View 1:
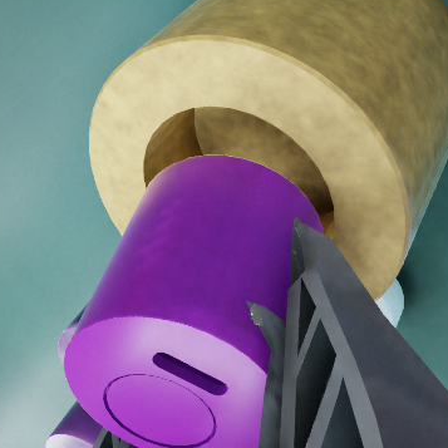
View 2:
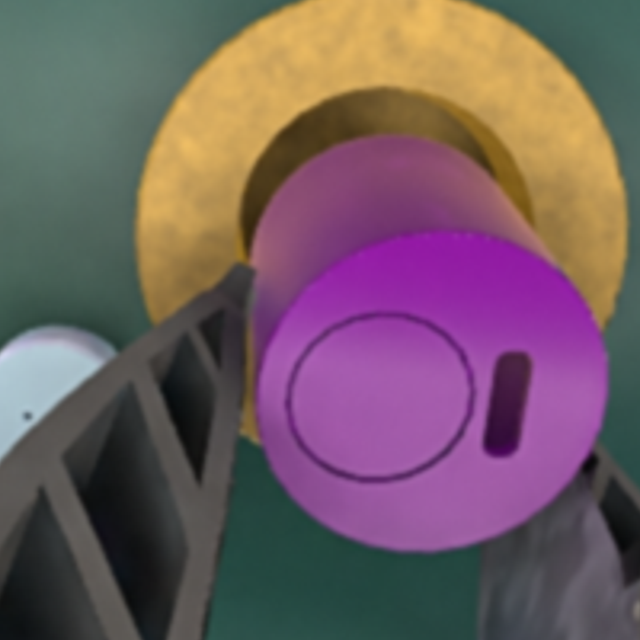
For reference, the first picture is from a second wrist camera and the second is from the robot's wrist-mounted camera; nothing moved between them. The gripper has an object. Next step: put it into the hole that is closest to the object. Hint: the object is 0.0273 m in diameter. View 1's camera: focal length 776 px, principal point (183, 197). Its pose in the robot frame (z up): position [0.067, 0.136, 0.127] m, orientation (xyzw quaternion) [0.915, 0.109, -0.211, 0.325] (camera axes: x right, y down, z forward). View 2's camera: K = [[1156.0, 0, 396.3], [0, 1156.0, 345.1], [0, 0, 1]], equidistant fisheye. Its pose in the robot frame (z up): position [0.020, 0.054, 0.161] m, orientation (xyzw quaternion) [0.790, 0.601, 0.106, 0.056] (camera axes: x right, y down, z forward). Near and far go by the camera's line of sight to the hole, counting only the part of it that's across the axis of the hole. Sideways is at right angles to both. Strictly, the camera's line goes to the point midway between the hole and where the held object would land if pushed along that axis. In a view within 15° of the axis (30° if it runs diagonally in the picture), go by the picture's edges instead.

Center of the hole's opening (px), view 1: (233, 199)
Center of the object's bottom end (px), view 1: (230, 230)
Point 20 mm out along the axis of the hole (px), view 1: (171, 282)
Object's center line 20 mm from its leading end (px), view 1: (194, 333)
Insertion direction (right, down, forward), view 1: [0.46, -0.55, 0.70]
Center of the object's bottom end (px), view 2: (387, 267)
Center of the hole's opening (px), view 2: (386, 238)
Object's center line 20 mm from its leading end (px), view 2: (417, 349)
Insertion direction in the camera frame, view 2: [-0.10, -0.22, 0.97]
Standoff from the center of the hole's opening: 6 mm
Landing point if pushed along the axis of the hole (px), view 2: (382, 259)
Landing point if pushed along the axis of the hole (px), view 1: (245, 208)
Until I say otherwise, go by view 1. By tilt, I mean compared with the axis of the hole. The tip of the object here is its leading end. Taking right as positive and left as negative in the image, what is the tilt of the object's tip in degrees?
-11°
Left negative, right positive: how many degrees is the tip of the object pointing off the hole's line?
-11°
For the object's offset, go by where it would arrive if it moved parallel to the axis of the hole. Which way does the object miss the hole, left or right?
right
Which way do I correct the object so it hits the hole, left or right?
left
